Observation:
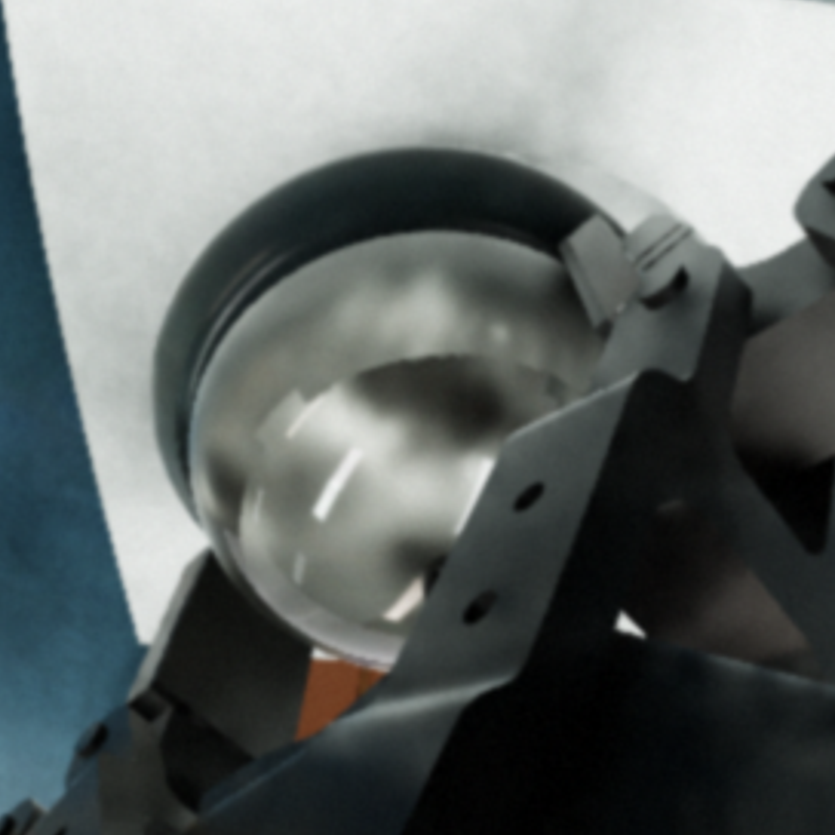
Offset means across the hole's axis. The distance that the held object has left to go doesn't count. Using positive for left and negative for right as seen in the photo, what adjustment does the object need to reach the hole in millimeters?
-12.4 mm
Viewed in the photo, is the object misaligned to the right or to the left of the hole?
Left
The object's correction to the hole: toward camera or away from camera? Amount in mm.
Away from camera, 4.1 mm.
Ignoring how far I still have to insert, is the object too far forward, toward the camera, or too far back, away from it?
It's too far forward.
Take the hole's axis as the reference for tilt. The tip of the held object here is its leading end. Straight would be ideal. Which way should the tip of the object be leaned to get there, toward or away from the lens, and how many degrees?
Toward the lens, 8°
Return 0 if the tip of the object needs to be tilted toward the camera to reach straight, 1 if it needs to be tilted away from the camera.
0
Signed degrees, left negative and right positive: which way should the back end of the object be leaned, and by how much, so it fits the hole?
-7°
